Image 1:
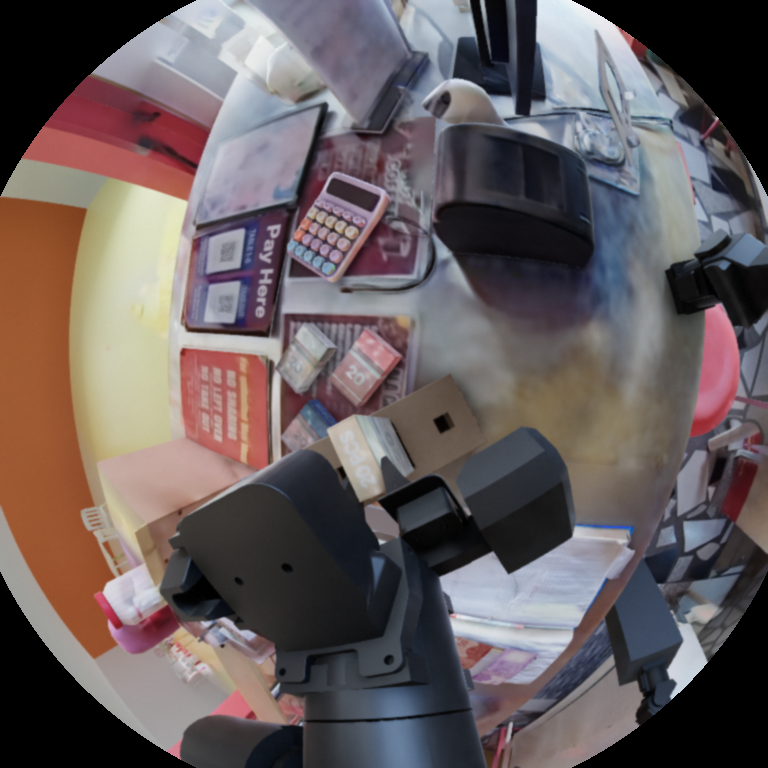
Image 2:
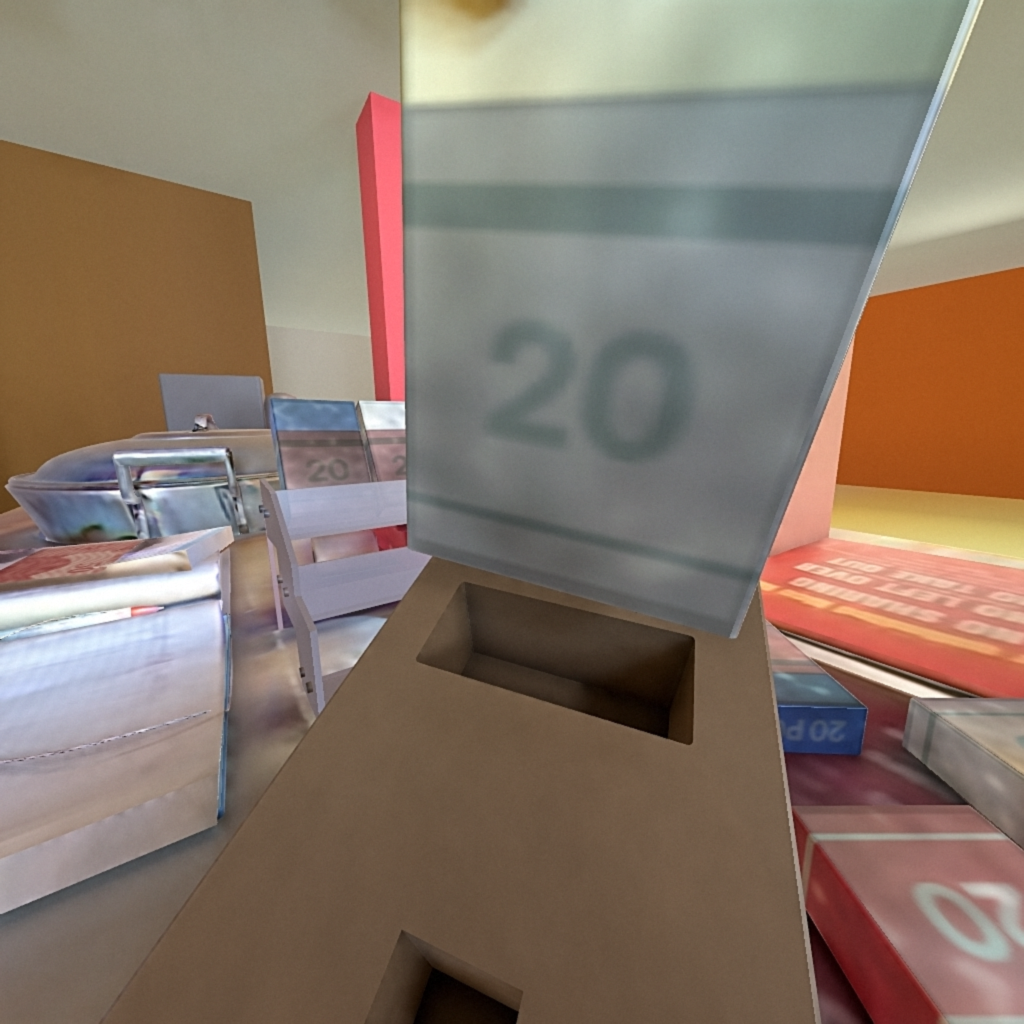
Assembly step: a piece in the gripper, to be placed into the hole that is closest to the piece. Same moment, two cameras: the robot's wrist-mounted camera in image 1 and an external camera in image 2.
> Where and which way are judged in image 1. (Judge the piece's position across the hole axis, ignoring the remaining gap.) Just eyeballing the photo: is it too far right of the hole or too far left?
It's too far left.

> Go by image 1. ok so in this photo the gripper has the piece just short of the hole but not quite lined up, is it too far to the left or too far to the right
too far to the left

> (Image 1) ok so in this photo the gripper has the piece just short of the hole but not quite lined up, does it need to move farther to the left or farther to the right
farther to the right

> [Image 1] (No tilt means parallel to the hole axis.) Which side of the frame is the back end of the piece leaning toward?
Left

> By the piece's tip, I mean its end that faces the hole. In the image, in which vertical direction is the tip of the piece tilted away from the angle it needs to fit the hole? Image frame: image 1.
Up

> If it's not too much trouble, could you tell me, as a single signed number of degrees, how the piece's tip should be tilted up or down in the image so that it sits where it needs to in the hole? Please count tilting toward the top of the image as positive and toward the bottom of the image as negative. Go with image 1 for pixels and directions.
-4°

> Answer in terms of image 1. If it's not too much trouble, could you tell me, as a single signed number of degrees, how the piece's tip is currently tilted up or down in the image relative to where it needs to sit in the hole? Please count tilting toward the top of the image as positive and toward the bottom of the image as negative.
+4°
